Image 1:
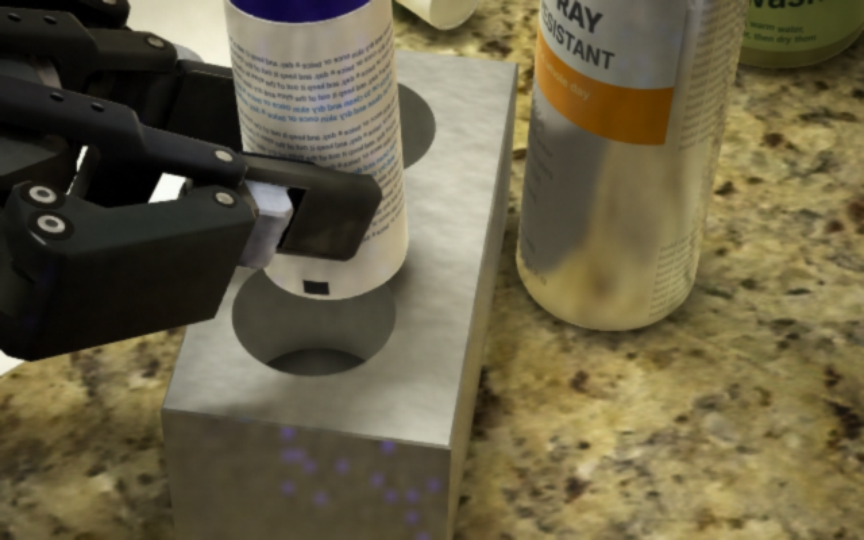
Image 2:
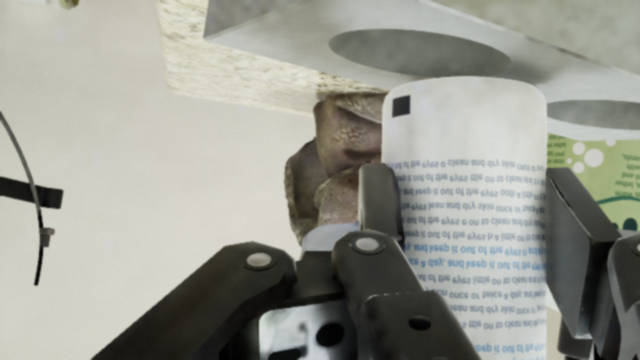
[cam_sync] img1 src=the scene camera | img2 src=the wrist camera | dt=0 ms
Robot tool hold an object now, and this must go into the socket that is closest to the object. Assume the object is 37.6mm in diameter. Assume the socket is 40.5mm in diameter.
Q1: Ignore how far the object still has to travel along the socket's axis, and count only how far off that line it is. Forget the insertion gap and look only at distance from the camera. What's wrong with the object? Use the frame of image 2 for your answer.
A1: Too far from the camera.
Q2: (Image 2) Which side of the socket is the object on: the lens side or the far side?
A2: the far side
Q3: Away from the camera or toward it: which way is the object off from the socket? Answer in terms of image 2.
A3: away
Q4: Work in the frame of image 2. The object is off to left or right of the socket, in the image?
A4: Right
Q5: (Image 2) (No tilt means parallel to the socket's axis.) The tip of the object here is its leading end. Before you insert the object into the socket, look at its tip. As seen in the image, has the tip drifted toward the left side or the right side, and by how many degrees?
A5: The left side, 7 degrees
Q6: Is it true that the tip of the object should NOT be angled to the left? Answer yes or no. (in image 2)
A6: yes
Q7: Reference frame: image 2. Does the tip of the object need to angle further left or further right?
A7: Further right
